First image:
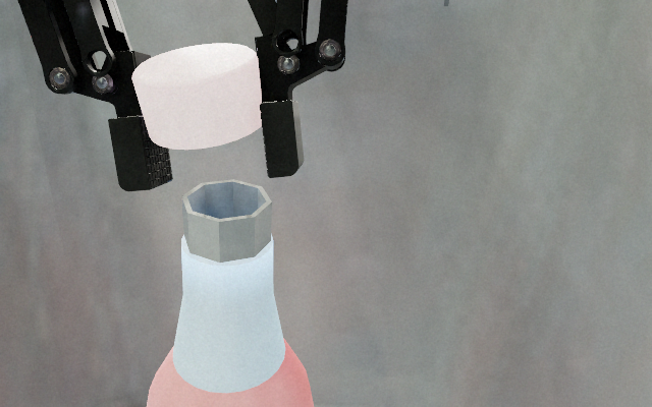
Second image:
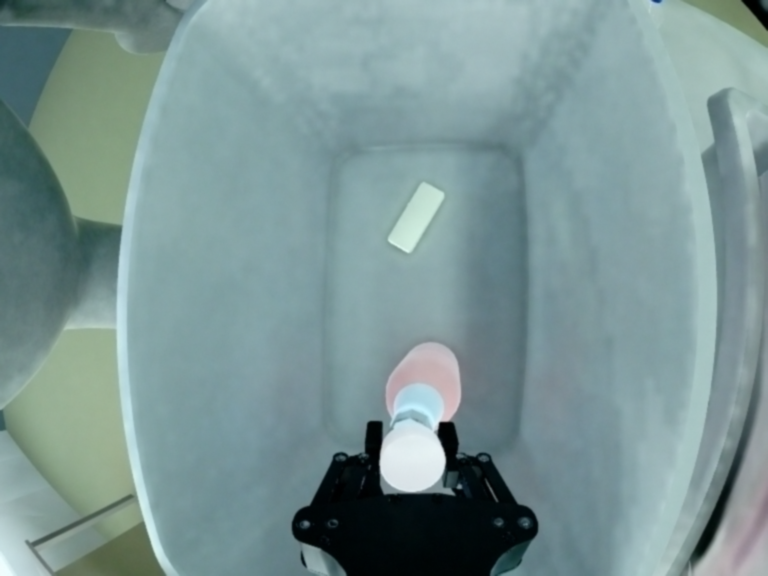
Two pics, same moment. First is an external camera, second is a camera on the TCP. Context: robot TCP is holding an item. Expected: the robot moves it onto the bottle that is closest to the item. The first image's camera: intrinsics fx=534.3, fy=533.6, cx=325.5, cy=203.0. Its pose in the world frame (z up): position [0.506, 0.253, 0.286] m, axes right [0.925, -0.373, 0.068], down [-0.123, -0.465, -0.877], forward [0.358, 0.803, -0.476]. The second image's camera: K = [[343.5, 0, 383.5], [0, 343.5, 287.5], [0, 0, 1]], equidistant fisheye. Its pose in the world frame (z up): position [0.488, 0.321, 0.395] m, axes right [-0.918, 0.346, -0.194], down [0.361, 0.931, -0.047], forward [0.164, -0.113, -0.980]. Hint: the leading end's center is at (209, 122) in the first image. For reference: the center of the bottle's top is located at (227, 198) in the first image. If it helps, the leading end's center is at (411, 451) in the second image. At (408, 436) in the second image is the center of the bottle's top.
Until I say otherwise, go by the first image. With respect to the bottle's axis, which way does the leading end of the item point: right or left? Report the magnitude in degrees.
right, 10°
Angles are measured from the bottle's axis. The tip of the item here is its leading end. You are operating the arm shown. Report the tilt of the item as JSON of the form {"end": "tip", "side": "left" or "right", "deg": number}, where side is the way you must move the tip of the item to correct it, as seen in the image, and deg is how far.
{"end": "tip", "side": "left", "deg": 10}
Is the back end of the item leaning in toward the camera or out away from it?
toward
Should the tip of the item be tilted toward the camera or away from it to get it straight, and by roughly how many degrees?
Toward the camera, 2°
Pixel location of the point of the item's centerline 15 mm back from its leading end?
(195, 65)
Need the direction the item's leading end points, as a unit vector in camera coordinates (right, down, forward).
[0.10, 0.84, 0.53]
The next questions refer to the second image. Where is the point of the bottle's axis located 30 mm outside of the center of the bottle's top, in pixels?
(400, 459)
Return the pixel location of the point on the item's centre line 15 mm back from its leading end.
(412, 463)
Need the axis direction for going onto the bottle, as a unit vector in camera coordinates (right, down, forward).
[0.19, 0.05, 0.98]
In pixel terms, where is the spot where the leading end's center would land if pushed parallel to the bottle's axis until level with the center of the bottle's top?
(415, 435)
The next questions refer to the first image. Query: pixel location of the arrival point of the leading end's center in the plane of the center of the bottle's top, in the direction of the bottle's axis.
(212, 199)
